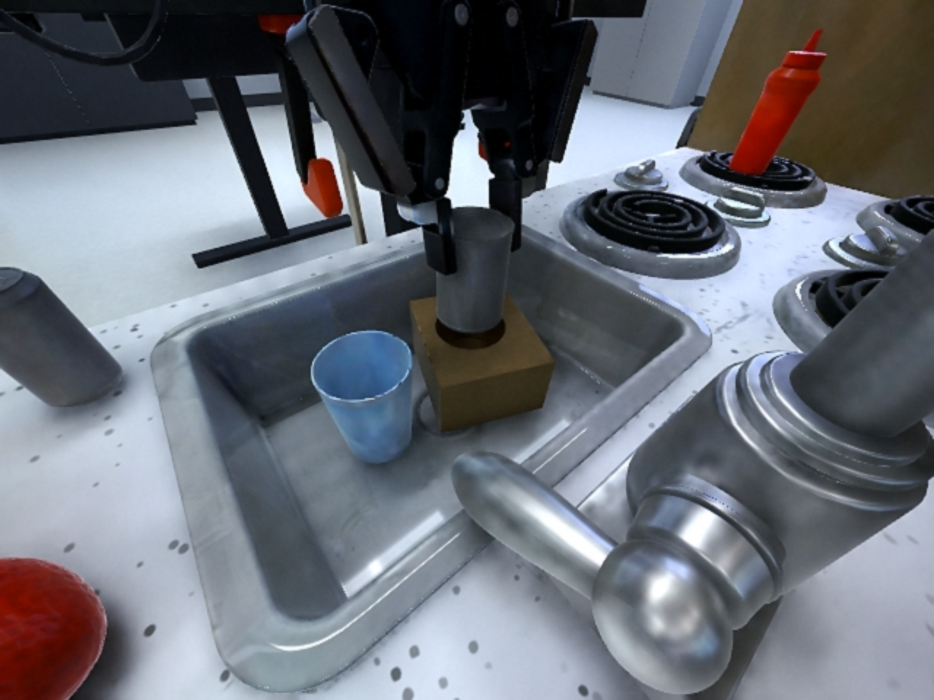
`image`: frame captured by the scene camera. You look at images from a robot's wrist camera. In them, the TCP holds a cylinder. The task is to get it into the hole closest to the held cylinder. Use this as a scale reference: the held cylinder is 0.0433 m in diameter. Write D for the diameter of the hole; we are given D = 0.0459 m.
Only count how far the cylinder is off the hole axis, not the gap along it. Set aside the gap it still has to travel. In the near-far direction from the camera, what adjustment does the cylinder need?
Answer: Move it nearer the camera.
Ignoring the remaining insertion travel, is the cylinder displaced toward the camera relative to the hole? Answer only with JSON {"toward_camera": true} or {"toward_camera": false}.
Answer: {"toward_camera": false}
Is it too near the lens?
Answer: No
